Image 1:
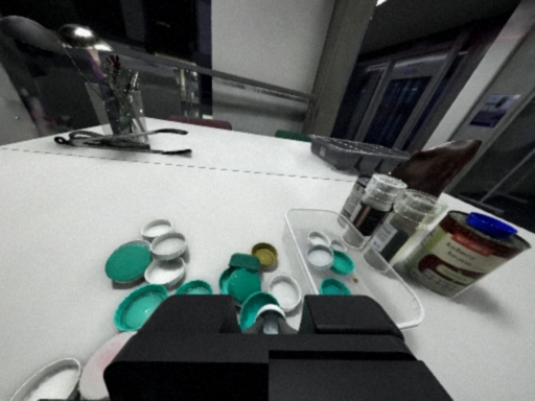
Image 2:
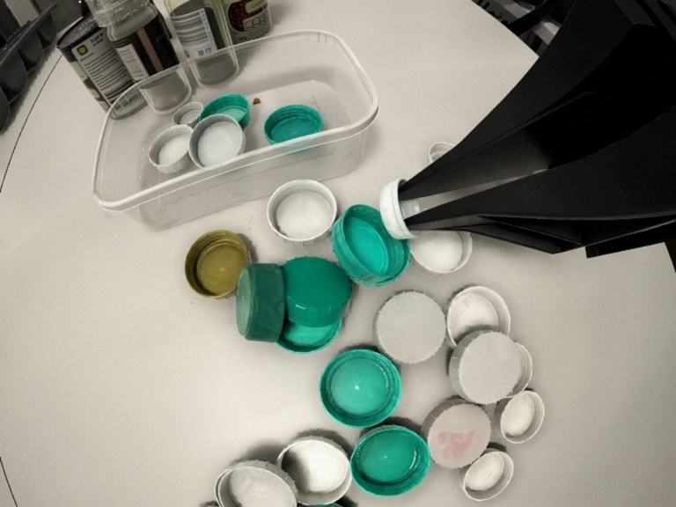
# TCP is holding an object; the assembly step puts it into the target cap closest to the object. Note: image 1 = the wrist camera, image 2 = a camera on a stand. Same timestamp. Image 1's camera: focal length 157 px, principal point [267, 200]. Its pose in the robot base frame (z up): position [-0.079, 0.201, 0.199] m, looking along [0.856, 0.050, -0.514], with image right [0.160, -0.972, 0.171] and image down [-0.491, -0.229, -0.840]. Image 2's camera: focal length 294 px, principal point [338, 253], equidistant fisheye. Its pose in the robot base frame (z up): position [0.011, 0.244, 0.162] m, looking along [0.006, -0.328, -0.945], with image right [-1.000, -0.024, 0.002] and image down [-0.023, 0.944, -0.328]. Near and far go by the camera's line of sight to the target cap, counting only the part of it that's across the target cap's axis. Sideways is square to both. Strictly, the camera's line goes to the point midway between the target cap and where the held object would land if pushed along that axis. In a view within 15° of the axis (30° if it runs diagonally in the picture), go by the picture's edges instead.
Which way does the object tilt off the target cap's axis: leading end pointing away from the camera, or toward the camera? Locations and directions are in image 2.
toward
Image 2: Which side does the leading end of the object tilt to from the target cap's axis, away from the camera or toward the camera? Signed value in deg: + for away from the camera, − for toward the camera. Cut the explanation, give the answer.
-7
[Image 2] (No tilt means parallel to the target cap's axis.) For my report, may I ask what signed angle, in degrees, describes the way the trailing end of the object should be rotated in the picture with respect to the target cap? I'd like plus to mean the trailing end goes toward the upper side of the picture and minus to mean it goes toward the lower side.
+20°
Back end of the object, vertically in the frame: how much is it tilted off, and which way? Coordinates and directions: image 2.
20°, down
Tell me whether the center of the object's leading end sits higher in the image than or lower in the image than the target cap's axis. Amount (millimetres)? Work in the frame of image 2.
higher, 6.2 mm
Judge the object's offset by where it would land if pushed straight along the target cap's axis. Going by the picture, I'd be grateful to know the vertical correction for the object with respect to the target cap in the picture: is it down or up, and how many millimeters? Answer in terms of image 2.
Down, 6.2 mm
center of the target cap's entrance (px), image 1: [261, 317]
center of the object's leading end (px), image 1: [271, 319]
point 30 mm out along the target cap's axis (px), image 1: [268, 329]
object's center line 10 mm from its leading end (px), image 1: [270, 327]
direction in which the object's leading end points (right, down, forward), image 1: [0.05, 0.11, 0.99]
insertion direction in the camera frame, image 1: [-0.21, 0.35, 0.91]
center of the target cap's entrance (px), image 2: [375, 239]
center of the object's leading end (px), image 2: [390, 212]
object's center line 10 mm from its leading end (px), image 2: [410, 207]
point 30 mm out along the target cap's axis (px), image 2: [420, 208]
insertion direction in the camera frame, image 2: [-0.58, 0.41, 0.70]
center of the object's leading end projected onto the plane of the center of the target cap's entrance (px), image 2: [368, 228]
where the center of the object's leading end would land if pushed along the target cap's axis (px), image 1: [267, 313]
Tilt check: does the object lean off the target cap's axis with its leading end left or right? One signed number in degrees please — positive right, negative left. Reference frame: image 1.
+15
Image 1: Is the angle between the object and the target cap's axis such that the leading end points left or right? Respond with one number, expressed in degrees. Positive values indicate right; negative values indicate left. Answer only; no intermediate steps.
+15
